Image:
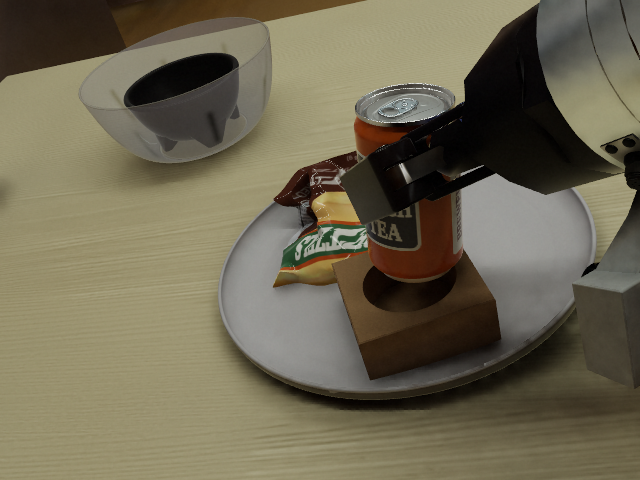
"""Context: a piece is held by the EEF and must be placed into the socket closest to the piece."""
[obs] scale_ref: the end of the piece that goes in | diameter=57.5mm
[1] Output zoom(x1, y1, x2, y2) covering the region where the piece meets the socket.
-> zoom(220, 50, 530, 360)
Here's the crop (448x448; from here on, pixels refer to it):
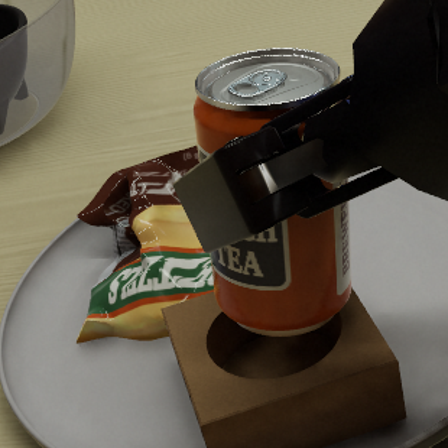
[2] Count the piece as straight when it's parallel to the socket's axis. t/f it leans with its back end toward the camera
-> false
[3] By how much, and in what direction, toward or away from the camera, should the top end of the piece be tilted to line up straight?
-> 3.2° toward the camera
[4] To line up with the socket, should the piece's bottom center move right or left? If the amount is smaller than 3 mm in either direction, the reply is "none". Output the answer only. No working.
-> Left
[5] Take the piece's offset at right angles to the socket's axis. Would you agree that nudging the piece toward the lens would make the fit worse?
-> No
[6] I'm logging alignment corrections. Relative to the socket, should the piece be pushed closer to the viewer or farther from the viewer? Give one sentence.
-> It should be pushed closer to the viewer.
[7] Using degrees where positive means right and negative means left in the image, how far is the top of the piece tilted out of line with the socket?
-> 7.0°
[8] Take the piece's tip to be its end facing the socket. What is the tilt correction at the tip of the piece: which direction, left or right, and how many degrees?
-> Right, 7.0°
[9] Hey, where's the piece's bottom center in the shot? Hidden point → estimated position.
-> (283, 305)
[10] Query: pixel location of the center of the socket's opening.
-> (273, 331)
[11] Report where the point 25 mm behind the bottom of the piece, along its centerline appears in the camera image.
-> (280, 255)
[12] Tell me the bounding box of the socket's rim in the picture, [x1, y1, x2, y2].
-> [206, 287, 341, 379]
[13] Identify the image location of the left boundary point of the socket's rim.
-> (206, 346)
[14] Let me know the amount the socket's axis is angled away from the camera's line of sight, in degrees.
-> 50.0
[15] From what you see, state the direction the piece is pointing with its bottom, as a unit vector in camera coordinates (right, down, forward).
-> [0.13, 0.83, 0.54]
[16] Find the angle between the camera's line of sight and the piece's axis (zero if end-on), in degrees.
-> 54.9
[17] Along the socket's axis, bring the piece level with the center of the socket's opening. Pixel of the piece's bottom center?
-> (286, 315)
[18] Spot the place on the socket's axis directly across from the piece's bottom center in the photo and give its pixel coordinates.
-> (270, 320)
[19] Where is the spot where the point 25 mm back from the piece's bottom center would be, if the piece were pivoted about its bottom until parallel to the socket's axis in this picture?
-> (273, 259)
